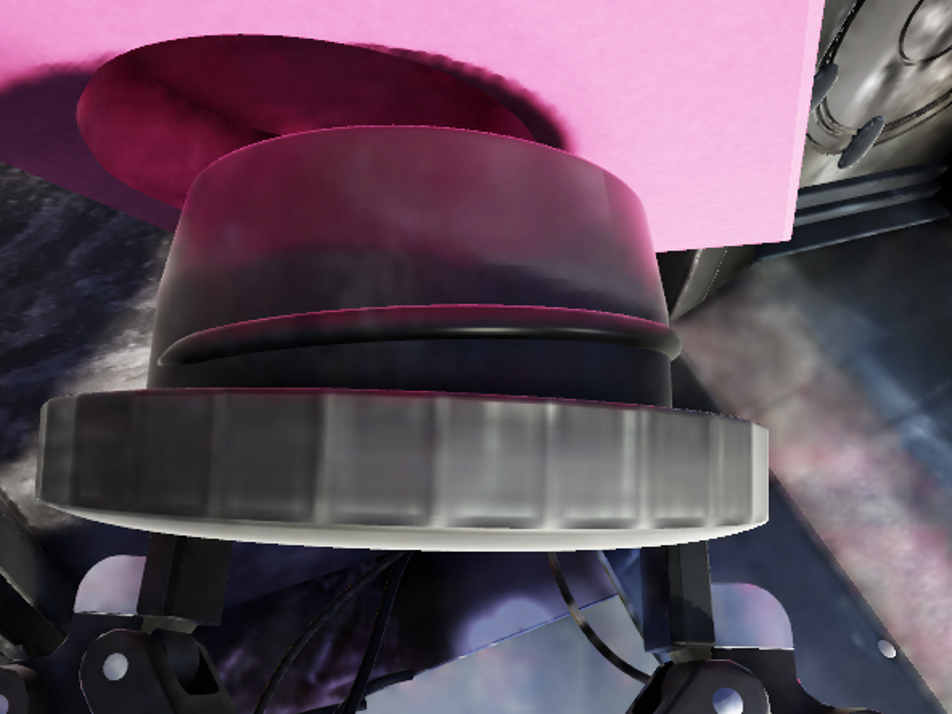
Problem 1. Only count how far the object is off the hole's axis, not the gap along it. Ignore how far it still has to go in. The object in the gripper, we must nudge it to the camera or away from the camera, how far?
Away from the camera, 14.3 mm.
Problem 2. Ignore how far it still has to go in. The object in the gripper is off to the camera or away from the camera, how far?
To the camera, 14.3 mm.
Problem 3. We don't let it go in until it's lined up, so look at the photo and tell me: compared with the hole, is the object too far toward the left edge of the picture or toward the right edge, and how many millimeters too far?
Toward the right edge, 16.3 mm
